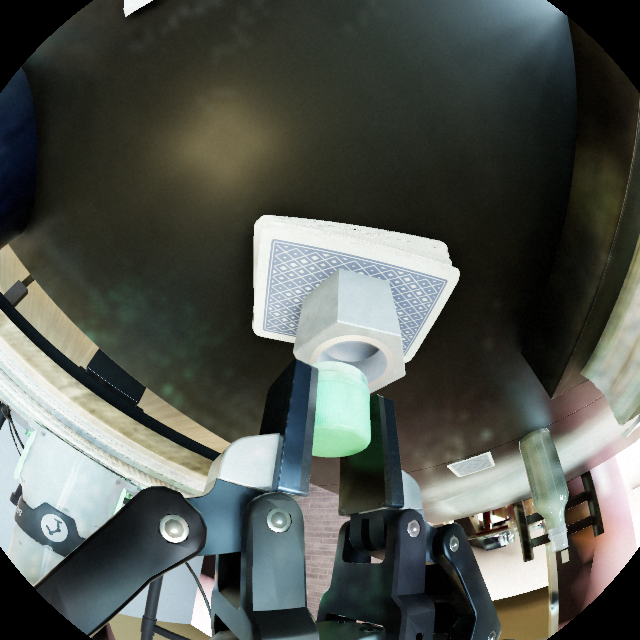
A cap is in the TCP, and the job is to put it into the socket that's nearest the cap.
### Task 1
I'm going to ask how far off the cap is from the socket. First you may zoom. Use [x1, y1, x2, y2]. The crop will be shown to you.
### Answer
[260, 320, 440, 500]
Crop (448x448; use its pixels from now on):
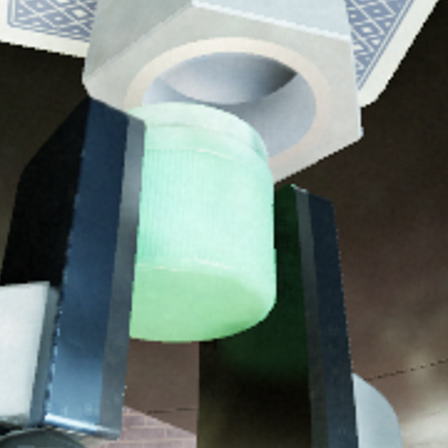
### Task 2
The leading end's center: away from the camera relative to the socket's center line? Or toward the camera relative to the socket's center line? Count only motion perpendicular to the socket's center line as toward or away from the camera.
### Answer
toward
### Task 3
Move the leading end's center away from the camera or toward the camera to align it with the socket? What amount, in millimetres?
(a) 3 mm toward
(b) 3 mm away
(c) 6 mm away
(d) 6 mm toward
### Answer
b
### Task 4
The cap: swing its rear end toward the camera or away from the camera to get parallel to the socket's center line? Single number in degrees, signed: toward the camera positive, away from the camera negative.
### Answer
0
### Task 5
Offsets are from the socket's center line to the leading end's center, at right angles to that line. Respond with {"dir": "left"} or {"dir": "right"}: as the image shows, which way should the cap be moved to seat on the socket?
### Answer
{"dir": "right"}
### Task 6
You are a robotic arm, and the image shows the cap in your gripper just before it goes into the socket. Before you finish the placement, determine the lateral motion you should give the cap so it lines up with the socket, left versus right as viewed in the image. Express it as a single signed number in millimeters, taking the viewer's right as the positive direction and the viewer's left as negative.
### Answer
+7 mm
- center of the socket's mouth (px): (229, 113)
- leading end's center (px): (176, 160)
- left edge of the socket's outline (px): (141, 112)
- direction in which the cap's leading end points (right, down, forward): [0.06, -0.65, 0.76]
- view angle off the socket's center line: 50°
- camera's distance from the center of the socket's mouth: 10.3 cm
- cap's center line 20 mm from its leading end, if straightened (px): (168, 291)
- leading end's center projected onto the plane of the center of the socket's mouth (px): (180, 100)
